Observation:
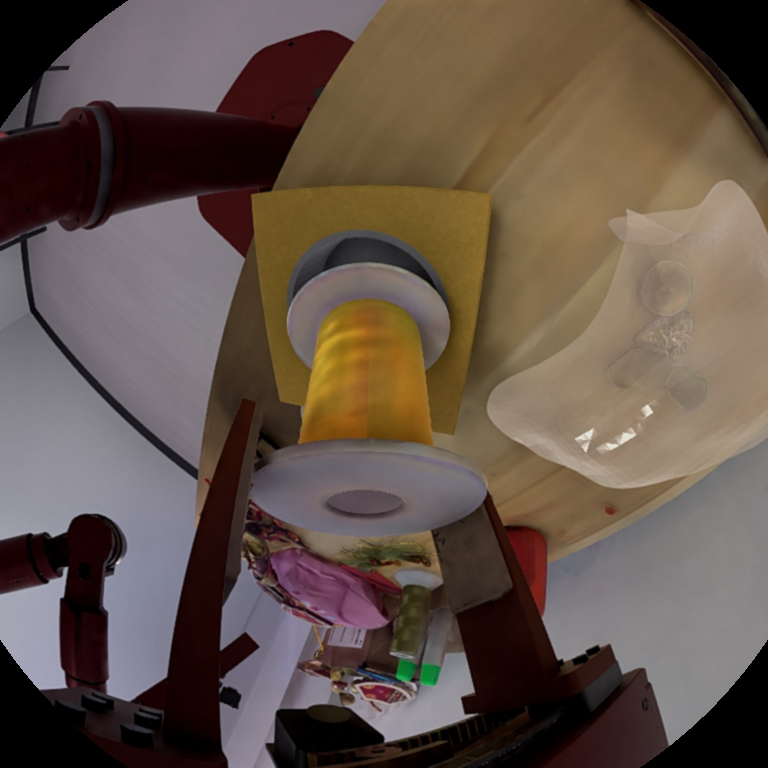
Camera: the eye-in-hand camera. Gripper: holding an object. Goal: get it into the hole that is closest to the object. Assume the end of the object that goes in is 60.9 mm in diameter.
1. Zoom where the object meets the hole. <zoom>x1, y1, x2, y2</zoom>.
<zoom>120, 150, 520, 550</zoom>
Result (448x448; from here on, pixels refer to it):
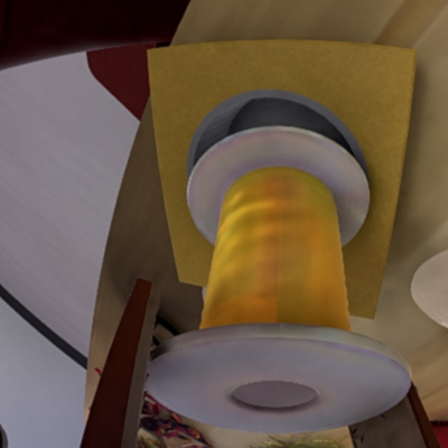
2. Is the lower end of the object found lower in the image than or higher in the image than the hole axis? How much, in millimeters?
Lower, 0.3 mm
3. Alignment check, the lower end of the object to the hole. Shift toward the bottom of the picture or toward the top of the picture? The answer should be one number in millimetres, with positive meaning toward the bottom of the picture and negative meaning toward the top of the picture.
-0.3
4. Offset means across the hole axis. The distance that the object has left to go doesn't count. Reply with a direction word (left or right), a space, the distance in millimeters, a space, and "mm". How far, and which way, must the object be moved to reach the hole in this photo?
left 7.3 mm
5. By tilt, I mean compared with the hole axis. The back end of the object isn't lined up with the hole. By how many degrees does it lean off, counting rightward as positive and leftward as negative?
+15°
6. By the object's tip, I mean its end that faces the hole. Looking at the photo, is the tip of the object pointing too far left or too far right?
It's pointing too far left.
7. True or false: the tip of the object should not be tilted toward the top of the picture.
True
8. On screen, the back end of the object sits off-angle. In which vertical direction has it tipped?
Down
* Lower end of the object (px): (277, 204)
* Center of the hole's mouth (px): (271, 184)
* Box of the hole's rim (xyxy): [193, 97, 361, 257]
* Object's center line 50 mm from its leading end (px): (272, 339)
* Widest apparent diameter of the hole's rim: 174 px
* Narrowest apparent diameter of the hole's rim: 153 px
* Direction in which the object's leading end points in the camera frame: [-0.01, -0.76, 0.65]
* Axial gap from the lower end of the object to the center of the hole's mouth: 15.4 mm
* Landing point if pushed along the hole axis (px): (290, 187)
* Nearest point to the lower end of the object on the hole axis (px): (257, 201)
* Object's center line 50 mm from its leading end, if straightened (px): (212, 298)
